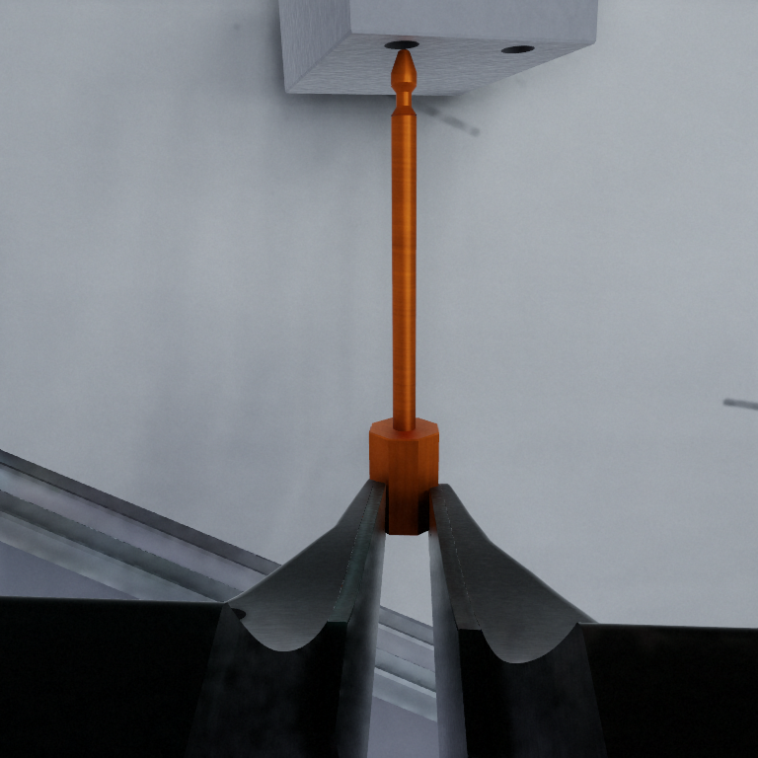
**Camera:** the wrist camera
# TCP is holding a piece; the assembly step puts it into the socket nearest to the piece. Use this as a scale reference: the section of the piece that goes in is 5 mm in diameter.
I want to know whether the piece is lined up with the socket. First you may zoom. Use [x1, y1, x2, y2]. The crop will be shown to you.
[300, 0, 530, 230]
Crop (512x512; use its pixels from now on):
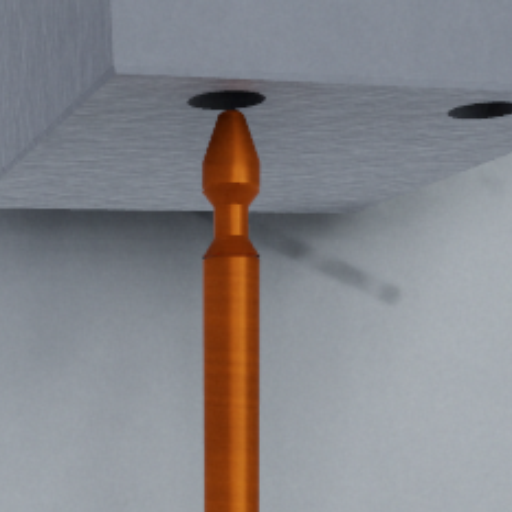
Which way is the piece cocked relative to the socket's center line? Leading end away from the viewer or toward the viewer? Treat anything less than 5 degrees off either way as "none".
none
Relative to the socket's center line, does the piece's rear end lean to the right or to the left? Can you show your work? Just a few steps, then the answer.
Leading end at (231, 111)
30 mm back along its center line: (231, 477)
If it were straight, that would be at (240, 477)
The difference has a component of 8.8 px to the left
At about 11.1 px/mm, that's 8.8 / 11.1 = 0.8 mm
Its rear end leans asin(0.8 / 30) = 2° that way, so its leading end points to the right
Final answer: left
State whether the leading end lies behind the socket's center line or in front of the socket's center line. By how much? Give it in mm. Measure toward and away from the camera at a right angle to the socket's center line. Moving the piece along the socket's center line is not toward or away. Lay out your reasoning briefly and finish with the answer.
Leading end at (231, 111), socket at (226, 100)
Gap along the axis ≈ 1.6 mm
Pushed straight in, it lands at (230, 91)
Its miss has a component of 8.9 px toward the viewer
Scale that way ≈ 2.82 px/mm
Offset = 8.9 / 2.82 = 3.2 mm
Final answer: 3.2 mm in front
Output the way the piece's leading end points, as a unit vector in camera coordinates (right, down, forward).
[-0.01, -0.97, -0.25]
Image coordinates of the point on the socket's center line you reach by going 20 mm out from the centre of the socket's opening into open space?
(232, 344)
